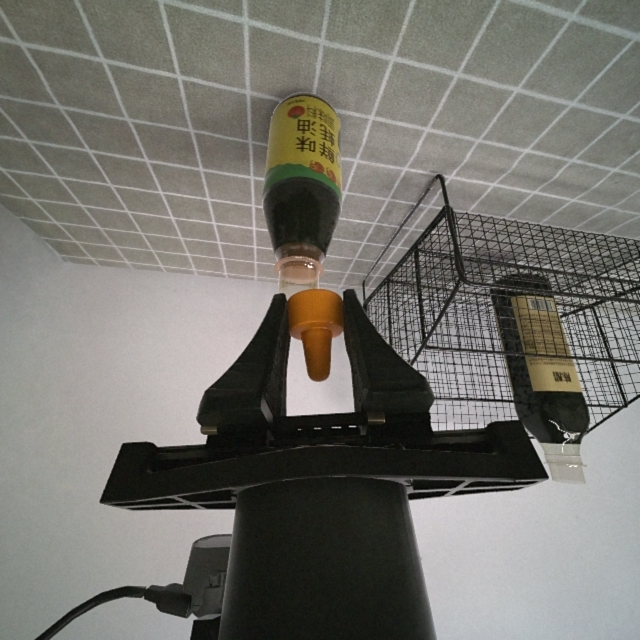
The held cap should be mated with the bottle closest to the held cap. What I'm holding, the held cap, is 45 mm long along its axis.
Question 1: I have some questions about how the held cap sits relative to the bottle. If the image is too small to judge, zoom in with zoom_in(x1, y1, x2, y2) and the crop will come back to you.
zoom_in(180, 160, 390, 370)
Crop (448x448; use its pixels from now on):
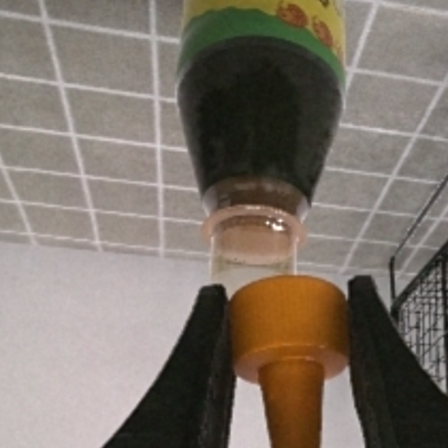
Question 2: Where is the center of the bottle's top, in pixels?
(254,244)
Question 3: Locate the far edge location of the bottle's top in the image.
(254,265)
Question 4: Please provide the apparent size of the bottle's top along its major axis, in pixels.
88 px
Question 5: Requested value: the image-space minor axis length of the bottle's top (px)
44 px
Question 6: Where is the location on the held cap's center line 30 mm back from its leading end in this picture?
(293,413)
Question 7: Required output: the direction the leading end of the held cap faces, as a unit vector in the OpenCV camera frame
[-0.06, -0.91, 0.41]
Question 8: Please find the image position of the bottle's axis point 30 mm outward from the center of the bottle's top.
(249,338)
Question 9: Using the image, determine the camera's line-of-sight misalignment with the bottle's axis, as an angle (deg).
60.4 deg
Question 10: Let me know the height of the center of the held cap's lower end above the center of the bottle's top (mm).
24.9 mm
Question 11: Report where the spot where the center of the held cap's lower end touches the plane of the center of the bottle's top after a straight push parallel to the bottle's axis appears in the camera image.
(289,222)
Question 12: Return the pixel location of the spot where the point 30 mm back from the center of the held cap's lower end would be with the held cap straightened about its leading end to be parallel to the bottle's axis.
(284,415)
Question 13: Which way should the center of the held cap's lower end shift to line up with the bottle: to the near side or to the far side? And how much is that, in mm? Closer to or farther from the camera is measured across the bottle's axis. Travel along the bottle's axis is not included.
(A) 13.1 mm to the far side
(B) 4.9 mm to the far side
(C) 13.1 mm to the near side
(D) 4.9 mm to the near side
A
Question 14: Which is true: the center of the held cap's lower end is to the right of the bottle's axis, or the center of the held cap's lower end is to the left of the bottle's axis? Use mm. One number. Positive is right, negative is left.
9.9
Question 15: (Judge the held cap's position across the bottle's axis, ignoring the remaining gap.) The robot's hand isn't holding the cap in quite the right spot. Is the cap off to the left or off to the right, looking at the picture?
It's off to the right.
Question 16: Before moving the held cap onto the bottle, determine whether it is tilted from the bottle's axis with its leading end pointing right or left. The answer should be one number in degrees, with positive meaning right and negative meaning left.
-4.1
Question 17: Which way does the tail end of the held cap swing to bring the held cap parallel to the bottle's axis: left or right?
Left
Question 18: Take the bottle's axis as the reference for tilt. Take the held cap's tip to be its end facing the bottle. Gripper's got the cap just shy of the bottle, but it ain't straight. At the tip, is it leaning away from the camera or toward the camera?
Away
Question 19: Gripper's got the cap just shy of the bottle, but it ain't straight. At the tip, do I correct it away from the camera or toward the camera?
Toward
